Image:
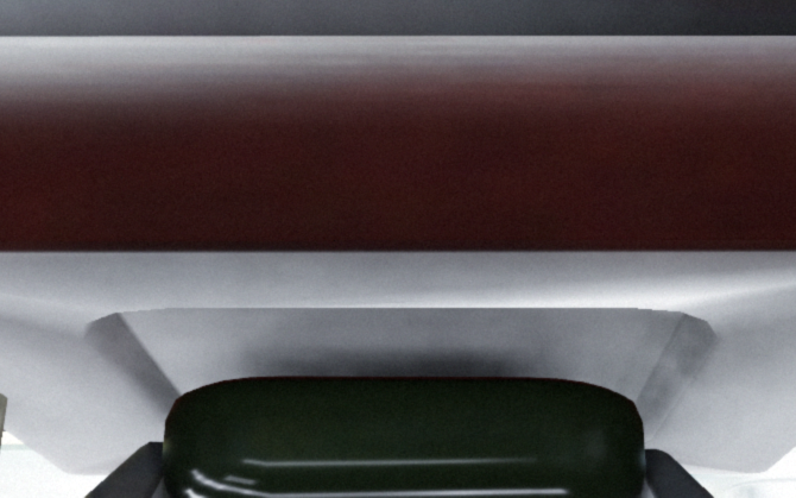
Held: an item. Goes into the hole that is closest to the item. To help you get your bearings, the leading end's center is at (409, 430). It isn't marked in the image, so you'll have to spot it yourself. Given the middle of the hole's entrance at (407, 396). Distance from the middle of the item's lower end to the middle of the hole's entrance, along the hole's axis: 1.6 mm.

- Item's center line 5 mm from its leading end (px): (408, 486)
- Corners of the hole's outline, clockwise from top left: (55, 308), (738, 307), (640, 454), (187, 455)
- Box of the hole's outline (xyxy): [55, 307, 738, 455]
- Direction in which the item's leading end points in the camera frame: [0.00, -0.91, 0.42]
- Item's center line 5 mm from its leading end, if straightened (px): (409, 485)
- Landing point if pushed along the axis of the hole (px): (409, 412)
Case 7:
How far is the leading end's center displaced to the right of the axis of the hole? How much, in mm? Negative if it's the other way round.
0.2
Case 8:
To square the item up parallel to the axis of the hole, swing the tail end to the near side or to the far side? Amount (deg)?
Near side, 1°
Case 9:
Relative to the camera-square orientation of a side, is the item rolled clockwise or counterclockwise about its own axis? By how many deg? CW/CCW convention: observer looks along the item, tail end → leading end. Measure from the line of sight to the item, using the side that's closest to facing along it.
Counterclockwise, 2°
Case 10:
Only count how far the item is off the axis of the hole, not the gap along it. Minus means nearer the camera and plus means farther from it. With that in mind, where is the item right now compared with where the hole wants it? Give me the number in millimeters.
+6.2 mm
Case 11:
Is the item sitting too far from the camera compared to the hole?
Yes
